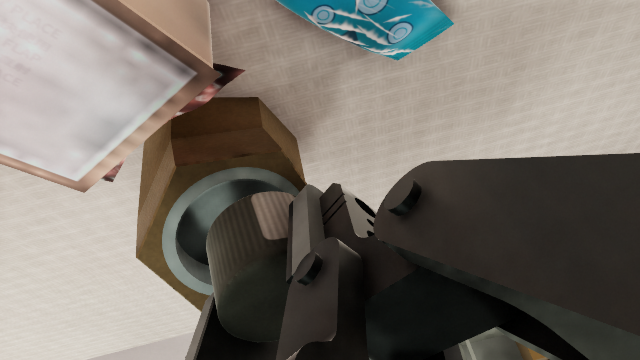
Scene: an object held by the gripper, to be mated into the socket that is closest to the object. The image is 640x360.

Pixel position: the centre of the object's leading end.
(263, 236)
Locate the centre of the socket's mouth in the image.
(240, 235)
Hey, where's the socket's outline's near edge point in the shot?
(217, 184)
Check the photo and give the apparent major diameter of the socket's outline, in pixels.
127
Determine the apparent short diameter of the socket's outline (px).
105
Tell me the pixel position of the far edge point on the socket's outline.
(260, 280)
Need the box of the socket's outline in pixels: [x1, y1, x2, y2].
[175, 178, 298, 287]
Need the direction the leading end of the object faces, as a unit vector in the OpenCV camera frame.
[-0.33, -0.55, 0.77]
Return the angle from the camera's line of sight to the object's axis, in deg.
43
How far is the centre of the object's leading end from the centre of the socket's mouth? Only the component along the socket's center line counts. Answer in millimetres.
7.3 mm
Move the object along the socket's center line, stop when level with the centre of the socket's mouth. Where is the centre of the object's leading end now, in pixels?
(257, 223)
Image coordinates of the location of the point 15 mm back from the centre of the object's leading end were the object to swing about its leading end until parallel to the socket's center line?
(278, 266)
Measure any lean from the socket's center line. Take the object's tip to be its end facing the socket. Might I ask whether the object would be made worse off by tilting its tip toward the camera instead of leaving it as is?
Yes
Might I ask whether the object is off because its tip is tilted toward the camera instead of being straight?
Yes
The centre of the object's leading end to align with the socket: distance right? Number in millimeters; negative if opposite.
-5.7
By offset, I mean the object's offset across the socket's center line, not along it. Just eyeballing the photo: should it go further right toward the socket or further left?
It should go further left.
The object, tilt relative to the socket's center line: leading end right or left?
right
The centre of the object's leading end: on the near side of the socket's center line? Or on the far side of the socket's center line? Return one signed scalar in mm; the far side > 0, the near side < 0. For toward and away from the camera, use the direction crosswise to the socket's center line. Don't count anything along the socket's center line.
-1.5
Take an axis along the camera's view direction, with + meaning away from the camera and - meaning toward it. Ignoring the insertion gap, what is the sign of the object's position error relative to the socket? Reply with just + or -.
-
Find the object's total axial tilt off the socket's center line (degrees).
11
